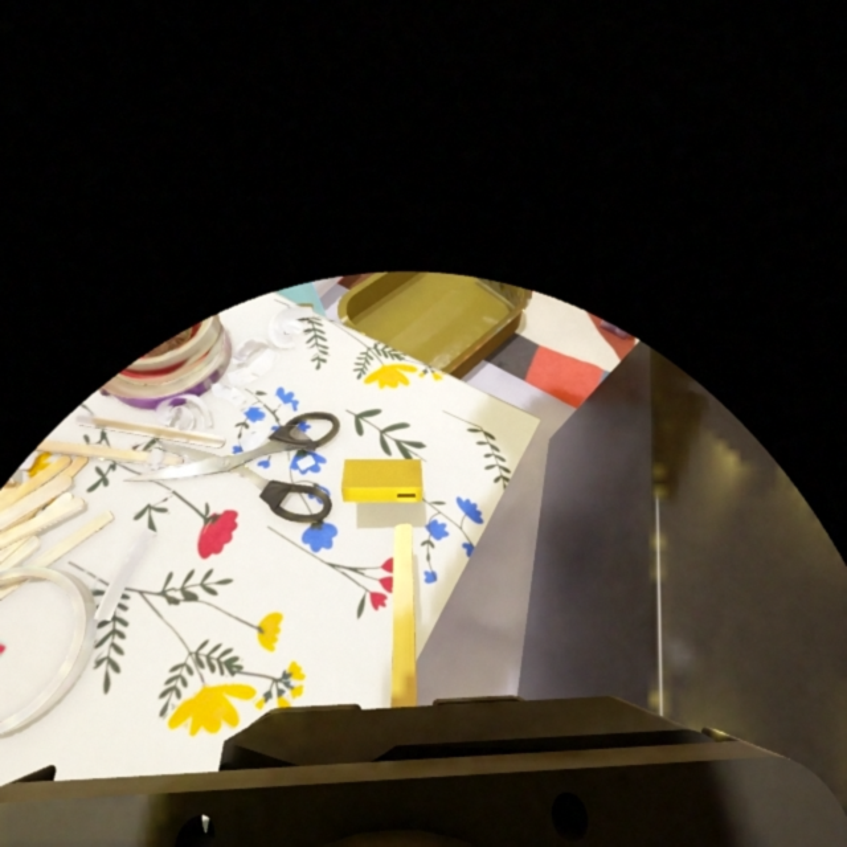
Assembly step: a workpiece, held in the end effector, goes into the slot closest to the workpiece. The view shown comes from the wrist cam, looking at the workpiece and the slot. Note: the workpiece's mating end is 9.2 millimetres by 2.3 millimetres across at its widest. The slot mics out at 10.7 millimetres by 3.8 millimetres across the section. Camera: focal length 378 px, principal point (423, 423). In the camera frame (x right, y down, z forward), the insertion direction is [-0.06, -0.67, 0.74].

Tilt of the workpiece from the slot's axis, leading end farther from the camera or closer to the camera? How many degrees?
8 deg farther
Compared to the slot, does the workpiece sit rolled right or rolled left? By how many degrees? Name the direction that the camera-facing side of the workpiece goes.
Hard to tell from this view: somewhere between 23 deg left and 8 deg right. I'd look again from closer, or from another side.
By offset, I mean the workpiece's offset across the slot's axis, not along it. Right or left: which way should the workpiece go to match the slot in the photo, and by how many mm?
Right, 2 mm
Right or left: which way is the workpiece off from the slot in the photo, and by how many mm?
Left, 2 mm
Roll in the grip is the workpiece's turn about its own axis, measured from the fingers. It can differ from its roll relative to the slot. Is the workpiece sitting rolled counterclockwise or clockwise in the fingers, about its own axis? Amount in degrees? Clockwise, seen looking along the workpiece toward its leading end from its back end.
Hard to tell from this view: somewhere between 6 deg clockwise and 25 deg counterclockwise. I'd look again from closer, or from another side.
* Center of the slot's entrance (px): (406, 495)
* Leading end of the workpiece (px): (403, 525)
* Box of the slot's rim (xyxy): [397, 493, 416, 497]
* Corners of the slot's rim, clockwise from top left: (397, 493), (416, 493), (415, 497), (397, 497)
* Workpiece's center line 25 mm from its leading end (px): (403, 566)
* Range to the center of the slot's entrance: 21.9 cm
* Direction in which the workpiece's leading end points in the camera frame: [-0.05, -0.56, 0.83]
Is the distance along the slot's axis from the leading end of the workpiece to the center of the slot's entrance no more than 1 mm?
No
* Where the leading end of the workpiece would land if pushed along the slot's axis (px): (402, 498)
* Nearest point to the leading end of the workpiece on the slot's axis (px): (407, 522)
